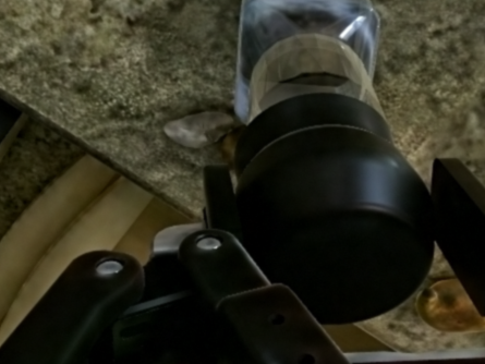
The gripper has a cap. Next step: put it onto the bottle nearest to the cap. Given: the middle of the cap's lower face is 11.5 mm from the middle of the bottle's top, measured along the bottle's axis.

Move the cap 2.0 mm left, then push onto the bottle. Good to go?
No. That move goes the wrong way. Tilt the cap's back end 4° left and 13° toward the camera, pivoting on its leading end. Move the cap 2.0 mm right. Then slide it straight on.
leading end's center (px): [313, 157]
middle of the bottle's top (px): [316, 138]
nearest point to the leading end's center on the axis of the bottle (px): [319, 156]
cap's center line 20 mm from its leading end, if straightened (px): [318, 193]
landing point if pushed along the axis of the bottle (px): [310, 139]
